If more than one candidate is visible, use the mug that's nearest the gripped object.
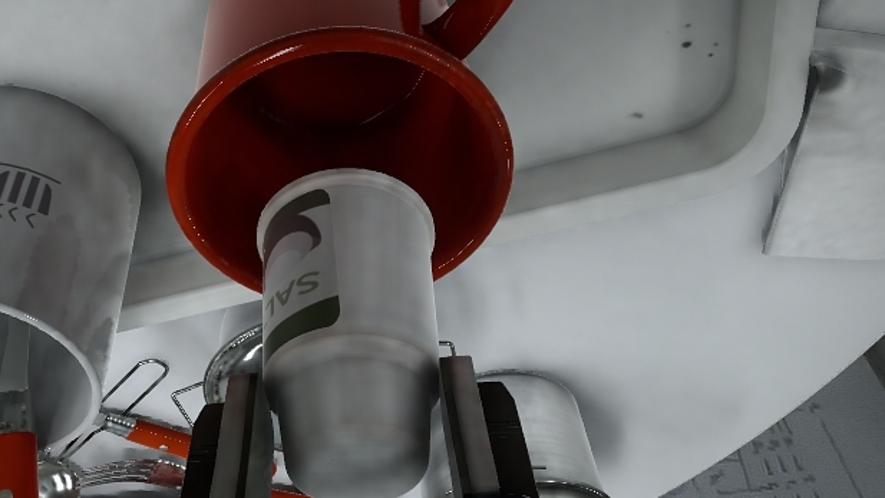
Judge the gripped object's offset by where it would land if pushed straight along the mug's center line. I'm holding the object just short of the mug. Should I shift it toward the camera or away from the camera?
I should shift it toward the camera.
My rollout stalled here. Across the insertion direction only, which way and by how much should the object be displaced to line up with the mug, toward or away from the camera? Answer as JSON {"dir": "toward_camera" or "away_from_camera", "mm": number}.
{"dir": "toward_camera", "mm": 4}
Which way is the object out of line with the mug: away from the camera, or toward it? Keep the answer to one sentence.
It is out of line away from the camera.
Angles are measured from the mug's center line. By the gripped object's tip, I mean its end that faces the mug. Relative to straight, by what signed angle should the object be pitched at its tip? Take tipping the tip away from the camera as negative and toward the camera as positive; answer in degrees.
-2.3°
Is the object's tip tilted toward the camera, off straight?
Yes.
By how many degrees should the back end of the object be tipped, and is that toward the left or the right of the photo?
1.6°, toward the right.
